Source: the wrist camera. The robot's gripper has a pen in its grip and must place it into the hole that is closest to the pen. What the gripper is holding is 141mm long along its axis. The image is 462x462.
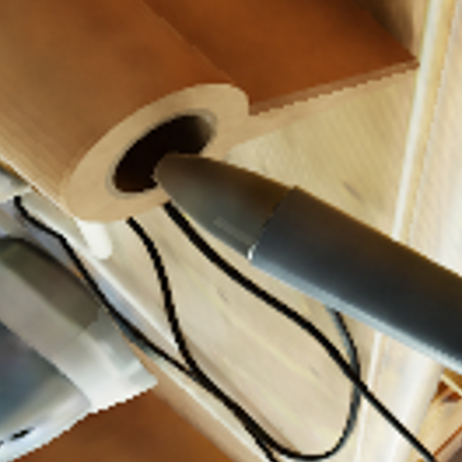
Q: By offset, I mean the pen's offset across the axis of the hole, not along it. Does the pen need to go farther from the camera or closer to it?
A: Farther from the camera, by 3.9 mm.
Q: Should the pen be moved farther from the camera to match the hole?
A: Yes
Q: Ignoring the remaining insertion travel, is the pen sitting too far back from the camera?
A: No.
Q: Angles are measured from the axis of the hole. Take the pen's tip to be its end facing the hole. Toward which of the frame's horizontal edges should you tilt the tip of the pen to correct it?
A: Toward the top edge
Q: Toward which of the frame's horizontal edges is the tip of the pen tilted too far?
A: Toward the bottom edge
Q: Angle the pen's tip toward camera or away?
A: away
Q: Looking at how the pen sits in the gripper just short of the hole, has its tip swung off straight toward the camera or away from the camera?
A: Its tip has swung 7.2° toward the camera.
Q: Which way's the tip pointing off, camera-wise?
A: Toward the camera.
